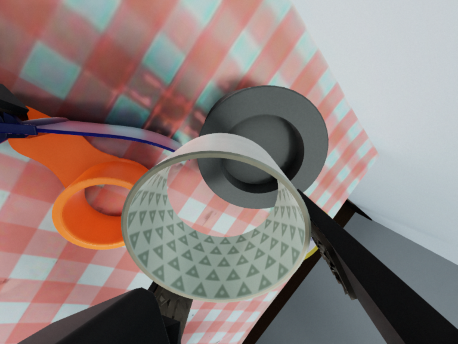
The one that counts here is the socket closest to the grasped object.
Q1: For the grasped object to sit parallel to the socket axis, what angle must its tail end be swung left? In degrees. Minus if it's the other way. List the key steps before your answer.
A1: Leading end at [222, 193]
30 mm back along its center line: [218, 221]
If it were straight, that would be at [218, 226]
The difference has a component of 1.0 px right
At about 1.91 px/mm, that's 1.0 / 1.91 = 0.5 mm
Its tail end leans asin(0.5 / 30) = 1° that way, so its leading end points left
Final answer: 1
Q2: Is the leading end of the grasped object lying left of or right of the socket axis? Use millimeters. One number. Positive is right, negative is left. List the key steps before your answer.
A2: Leading end at [222, 193], socket at [260, 158]
Gap along the axis ≈ 59.4 mm
Pushed straight in, it lands at [225, 159]
Its miss has a component of 35.0 px left
Scale that way ≈ 1.0 px/mm
Offset = 35.0 / 1.0 = 35.0 mm
Final answer: -35.0
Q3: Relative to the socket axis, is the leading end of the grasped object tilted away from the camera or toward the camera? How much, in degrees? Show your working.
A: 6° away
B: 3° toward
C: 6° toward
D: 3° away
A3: If it were straight, the grasped object would be seen about 35° from end-on
It's seen about 29° from end-on
Its tail end leans 35 - 29 = 6° toward the camera, so its leading end points away from the camera
Final answer: A
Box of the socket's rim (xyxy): [219, 114, 304, 193]
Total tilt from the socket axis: 6°
